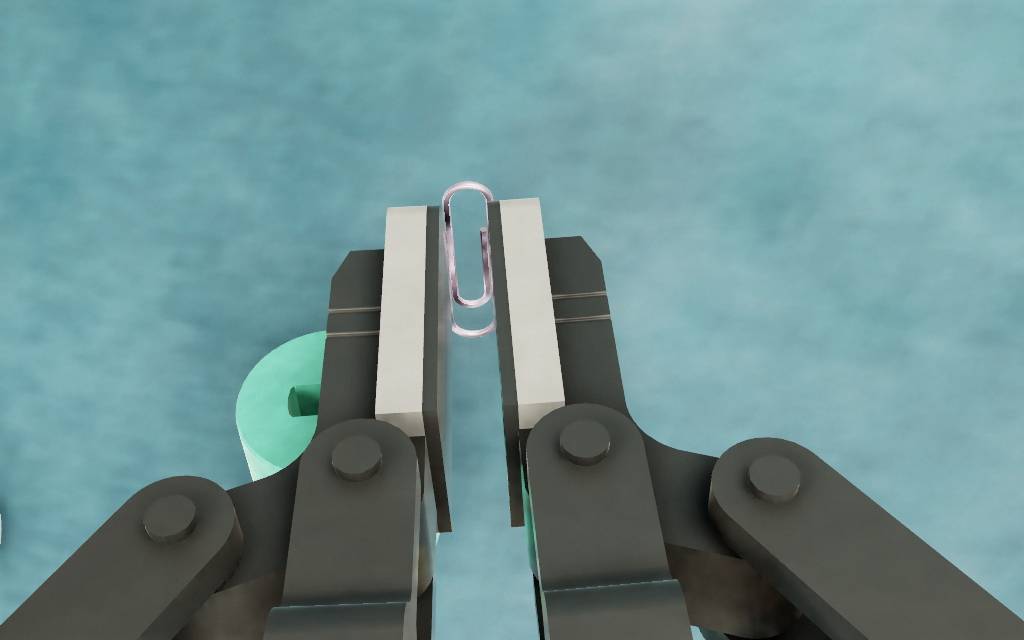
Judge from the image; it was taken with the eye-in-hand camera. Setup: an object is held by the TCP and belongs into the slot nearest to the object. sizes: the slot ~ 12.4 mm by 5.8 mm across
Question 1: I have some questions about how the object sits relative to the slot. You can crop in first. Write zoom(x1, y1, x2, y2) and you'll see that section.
zoom(220, 80, 730, 590)
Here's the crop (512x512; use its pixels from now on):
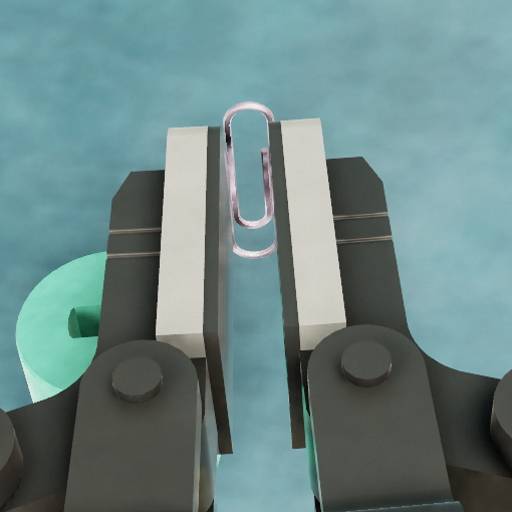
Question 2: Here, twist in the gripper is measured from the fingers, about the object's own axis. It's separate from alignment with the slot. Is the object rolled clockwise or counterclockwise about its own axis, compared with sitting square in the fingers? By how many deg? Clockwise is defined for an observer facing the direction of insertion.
counterclockwise, 1°
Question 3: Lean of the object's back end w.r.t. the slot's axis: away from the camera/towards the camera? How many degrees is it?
0°
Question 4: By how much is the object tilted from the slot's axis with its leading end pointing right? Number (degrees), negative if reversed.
+1
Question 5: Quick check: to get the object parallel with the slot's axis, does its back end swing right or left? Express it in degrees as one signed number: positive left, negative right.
-1
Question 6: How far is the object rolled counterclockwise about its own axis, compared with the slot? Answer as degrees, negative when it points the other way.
-1
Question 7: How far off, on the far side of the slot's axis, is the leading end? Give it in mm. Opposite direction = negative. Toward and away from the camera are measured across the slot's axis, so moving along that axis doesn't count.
+3.5
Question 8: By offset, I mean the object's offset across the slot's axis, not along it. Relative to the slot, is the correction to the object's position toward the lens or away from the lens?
Toward the lens
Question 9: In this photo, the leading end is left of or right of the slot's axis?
right
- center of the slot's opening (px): [111, 319]
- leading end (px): [256, 257]
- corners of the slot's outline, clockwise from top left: [69, 307], [155, 301], [155, 332], [67, 338]
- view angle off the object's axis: 42°
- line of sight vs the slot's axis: 40°
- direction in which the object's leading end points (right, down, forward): [0.04, 0.68, 0.73]
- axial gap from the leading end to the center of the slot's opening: 5.4 mm
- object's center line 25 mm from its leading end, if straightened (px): [248, 125]
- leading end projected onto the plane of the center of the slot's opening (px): [257, 282]
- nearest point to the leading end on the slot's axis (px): [106, 295]
